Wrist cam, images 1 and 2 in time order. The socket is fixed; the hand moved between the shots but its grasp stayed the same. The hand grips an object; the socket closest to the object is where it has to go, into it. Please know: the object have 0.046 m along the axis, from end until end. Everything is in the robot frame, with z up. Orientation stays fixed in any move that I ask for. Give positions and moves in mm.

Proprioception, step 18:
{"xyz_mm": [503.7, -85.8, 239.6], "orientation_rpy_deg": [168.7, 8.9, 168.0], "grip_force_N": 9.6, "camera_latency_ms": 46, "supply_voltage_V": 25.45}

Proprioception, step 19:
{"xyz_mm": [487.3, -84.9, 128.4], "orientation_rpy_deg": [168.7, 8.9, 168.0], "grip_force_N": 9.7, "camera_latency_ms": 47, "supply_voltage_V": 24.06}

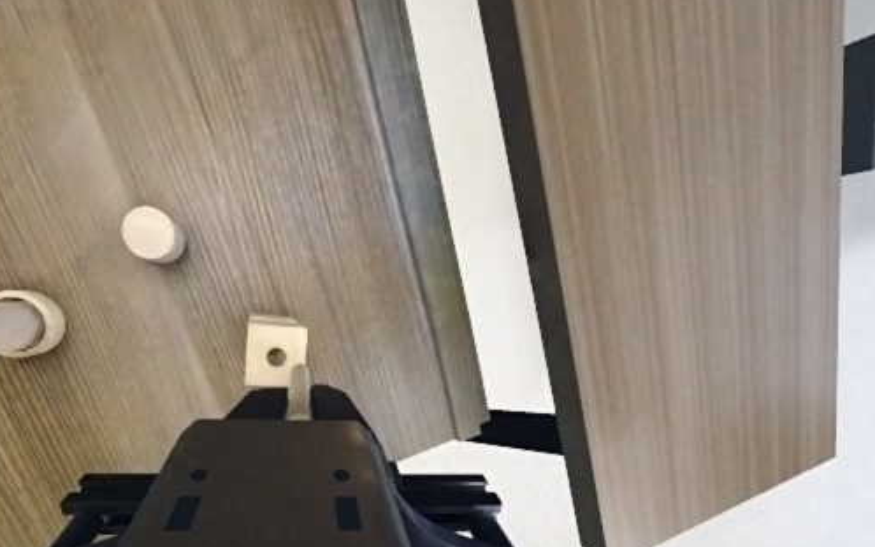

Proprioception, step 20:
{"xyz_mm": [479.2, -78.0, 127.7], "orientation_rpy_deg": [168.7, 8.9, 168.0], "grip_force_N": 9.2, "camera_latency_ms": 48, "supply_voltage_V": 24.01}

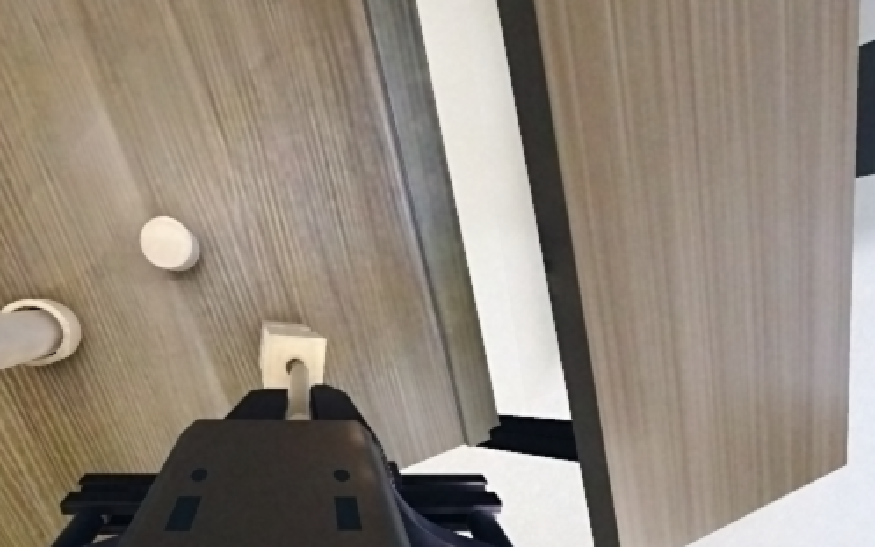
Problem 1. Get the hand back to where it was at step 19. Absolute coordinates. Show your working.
Now at [479.2, -78.0, 127.7]
Move by [8.1, -6.9, 0.7]
x: 479.2 + 8.1 = 487.3
y: -78.0 - 6.9 = -84.9
z: 127.7 + 0.7 = 128.4
So: [487.3, -84.9, 128.4]
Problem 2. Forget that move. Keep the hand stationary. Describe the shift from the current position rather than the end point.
[0.0, 0.0, 0.0]
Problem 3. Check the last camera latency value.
48 ms
